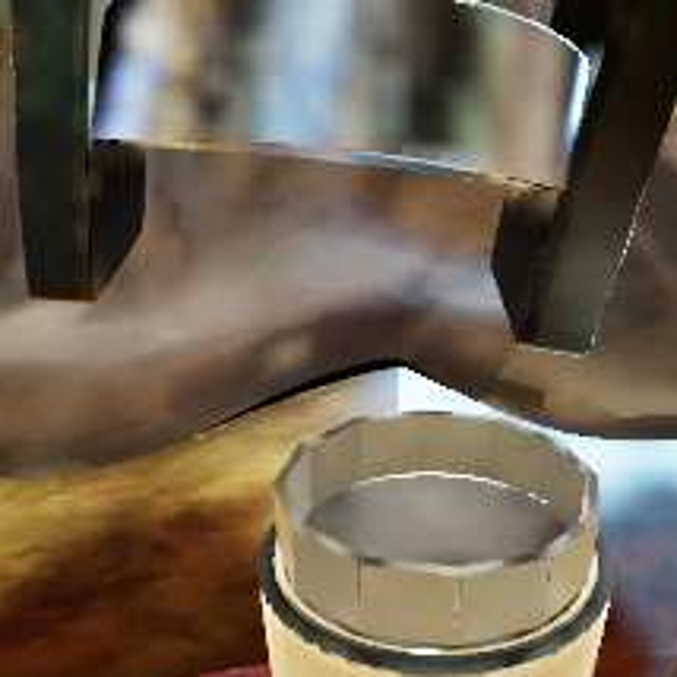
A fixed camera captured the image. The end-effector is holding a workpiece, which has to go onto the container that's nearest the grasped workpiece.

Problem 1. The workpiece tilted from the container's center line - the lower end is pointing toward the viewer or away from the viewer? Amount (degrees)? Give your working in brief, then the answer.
If it were straight, the workpiece would be seen about 84° from end-on
It's seen about 91° from end-on
Its back end leans 91 - 84 = 7° away from the viewer, so its lower end points toward the viewer
=> 7 degrees toward

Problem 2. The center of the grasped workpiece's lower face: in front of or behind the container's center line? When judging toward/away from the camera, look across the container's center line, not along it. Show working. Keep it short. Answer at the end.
Lower end at (329, 156), container at (439, 477)
Gap along the axis ≈ 36.1 mm
Pushed straight on, it lands at (340, 489)
Its miss has a component of 12.0 px toward the viewer
Scale that way ≈ 4.41 px/mm
Offset = 12.0 / 4.41 = 2.7 mm
=> in front

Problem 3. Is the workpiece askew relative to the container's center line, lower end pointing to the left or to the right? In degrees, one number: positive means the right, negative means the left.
-8
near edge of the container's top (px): (450, 575)
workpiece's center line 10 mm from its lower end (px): (344, 54)
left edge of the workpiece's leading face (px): (104, 144)
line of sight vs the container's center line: 61 degrees
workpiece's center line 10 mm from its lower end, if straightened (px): (327, 52)
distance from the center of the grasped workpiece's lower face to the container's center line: 11.4 mm
